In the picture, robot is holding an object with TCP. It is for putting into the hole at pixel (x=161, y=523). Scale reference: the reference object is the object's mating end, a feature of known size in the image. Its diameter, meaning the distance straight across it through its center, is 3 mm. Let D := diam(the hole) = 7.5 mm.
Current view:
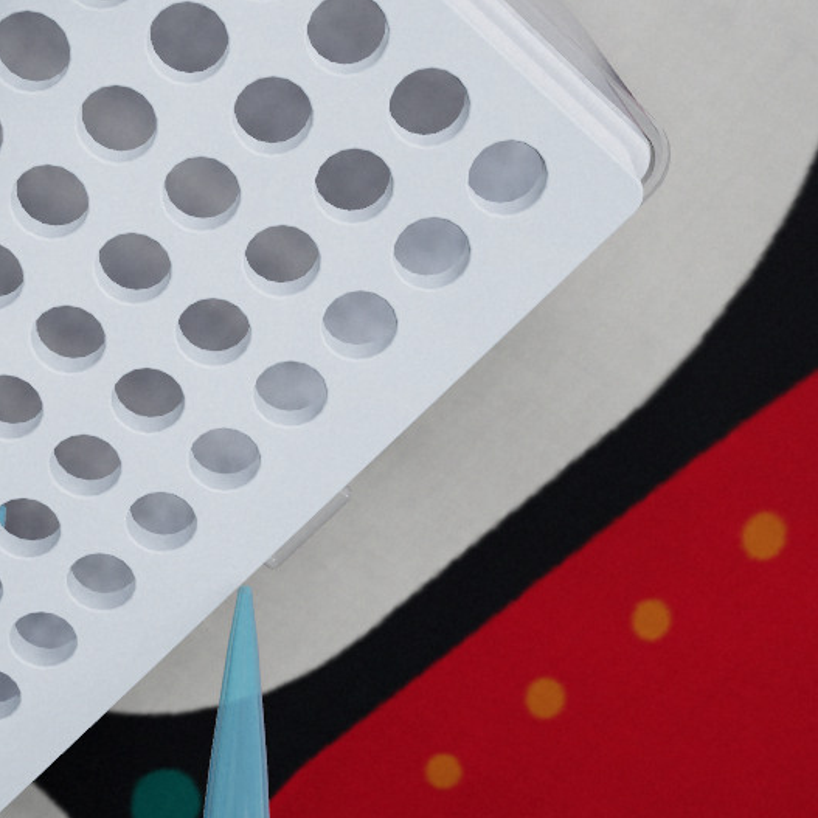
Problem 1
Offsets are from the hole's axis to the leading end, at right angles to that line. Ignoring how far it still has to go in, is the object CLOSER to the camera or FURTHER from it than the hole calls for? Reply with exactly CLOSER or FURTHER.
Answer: FURTHER
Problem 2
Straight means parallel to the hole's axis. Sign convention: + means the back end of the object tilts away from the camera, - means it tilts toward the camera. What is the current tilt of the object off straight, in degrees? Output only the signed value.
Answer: +6
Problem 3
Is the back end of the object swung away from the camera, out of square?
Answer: Yes
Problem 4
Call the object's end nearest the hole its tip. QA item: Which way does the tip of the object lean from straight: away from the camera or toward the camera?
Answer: The tip leans 6° toward the camera.
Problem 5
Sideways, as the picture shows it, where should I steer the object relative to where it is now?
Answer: Further left
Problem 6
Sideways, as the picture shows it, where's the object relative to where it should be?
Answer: Too far right
